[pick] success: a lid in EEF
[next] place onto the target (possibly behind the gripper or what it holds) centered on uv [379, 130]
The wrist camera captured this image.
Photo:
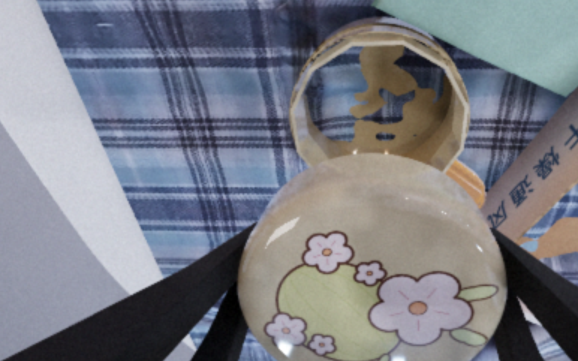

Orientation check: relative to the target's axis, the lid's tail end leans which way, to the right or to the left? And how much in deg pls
0 degrees
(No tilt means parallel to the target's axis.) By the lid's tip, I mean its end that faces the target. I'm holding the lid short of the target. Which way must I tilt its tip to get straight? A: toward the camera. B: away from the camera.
A
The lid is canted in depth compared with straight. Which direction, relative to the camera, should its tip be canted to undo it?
Toward the camera
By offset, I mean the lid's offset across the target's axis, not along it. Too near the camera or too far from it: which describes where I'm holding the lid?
Too far from it.
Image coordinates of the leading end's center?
(372, 260)
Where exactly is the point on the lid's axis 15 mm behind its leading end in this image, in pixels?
(371, 297)
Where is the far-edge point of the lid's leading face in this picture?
(371, 342)
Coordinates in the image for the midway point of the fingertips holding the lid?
(373, 238)
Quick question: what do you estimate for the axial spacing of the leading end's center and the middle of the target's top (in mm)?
39.6
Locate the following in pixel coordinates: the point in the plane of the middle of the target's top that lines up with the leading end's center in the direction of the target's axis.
(374, 188)
